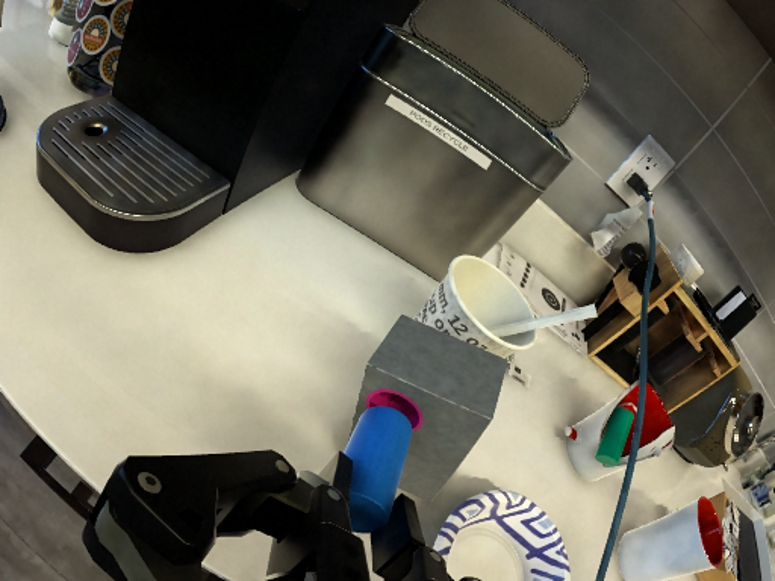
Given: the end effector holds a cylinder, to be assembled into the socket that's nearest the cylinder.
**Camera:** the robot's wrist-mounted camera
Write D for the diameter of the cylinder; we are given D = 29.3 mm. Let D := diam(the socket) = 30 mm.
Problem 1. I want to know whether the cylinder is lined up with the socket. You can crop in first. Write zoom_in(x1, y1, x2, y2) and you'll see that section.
zoom_in(270, 361, 490, 581)
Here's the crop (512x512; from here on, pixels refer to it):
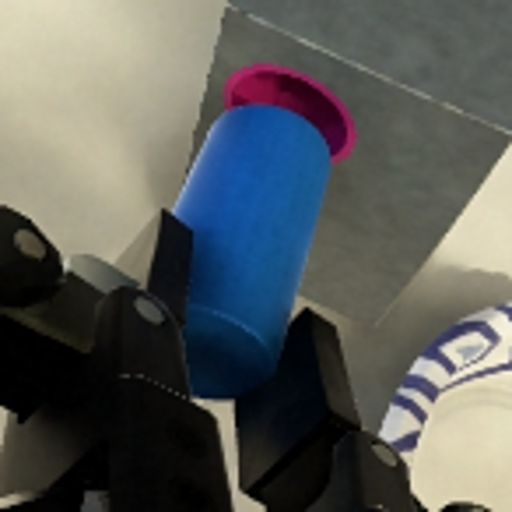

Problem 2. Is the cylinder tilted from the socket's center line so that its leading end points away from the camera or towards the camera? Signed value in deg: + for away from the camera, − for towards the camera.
+14

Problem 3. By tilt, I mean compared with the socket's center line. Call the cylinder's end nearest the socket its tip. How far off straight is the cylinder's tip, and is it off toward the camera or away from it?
14°, away from the camera

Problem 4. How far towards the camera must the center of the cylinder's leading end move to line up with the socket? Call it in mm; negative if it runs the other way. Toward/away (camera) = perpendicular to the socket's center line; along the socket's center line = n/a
+0.4

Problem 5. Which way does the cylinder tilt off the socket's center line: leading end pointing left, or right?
left

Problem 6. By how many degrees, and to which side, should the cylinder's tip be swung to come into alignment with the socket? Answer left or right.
6 degrees, right
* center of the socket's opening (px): [288, 118]
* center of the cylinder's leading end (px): [268, 153]
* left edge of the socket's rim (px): [233, 87]
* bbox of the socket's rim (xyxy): [231, 71, 347, 160]
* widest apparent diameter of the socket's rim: 125 px
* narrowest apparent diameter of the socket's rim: 76 px
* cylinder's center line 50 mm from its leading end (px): [210, 313]
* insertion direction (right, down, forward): [0.39, -0.47, 0.79]
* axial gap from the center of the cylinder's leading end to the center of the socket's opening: 11.4 mm
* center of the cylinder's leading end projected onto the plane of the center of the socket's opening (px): [288, 119]
